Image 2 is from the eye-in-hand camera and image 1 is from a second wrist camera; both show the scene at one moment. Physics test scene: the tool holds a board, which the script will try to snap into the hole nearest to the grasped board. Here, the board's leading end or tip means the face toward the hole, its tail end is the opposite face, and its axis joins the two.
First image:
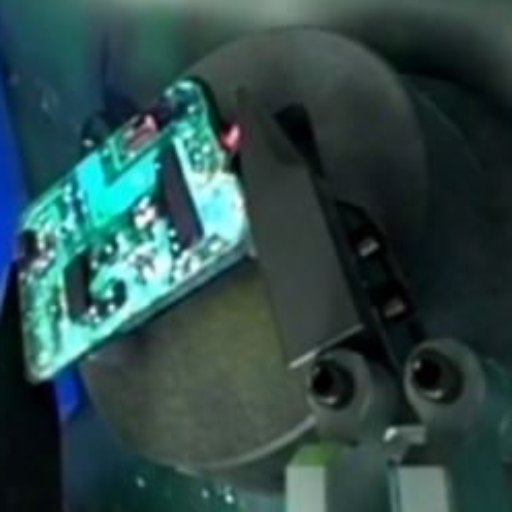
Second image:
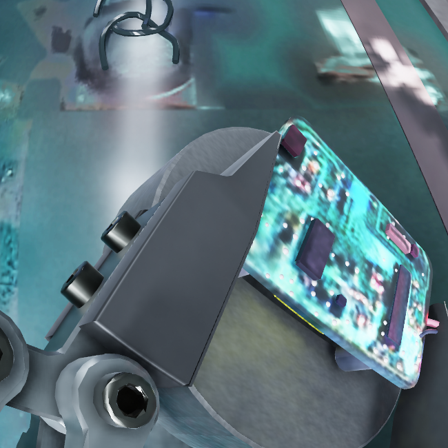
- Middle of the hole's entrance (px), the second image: (311, 281)
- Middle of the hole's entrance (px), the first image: (217, 213)
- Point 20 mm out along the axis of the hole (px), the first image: (157, 177)
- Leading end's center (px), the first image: (182, 256)
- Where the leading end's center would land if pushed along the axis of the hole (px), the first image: (197, 264)
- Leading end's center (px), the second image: (297, 284)
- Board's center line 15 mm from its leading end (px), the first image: (136, 237)
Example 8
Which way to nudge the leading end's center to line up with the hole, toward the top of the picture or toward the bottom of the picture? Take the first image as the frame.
Up
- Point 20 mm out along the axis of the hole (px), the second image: (367, 257)
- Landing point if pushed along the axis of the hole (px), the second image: (284, 289)
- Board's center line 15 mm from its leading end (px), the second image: (342, 271)
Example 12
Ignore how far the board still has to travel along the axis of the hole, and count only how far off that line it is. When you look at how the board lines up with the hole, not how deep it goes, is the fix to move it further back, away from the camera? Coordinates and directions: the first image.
Yes
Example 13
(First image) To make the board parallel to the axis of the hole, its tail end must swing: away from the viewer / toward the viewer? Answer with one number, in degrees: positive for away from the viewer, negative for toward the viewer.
6
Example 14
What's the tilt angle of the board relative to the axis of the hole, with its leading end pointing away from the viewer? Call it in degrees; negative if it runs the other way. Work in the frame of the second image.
5
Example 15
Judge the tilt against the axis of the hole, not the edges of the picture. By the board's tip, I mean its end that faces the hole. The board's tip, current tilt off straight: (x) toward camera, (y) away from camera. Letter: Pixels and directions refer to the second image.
y
